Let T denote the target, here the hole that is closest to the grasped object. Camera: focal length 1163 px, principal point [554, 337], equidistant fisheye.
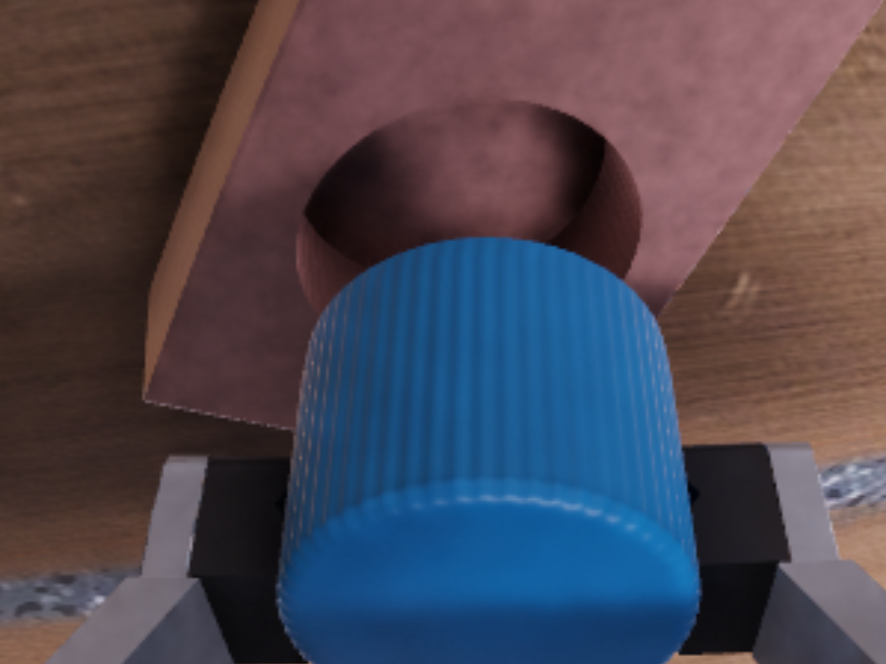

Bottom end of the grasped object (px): [486, 380]
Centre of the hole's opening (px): [472, 247]
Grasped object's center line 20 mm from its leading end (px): [487, 517]
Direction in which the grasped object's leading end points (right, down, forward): [-0.05, -0.68, 0.73]
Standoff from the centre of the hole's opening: 26.3 mm
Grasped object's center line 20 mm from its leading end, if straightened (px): [519, 519]
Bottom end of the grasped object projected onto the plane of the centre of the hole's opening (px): [453, 236]
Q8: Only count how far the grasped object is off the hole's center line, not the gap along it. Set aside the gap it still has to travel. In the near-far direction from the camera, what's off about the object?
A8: It's too near the camera.
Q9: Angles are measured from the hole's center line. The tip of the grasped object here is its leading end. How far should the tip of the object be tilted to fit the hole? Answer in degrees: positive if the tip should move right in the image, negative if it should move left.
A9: -8.9°
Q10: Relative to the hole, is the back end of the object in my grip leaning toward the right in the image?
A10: No
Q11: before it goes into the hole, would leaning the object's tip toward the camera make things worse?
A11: no
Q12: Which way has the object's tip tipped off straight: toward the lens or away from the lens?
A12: Away from the lens, by 3.3°.
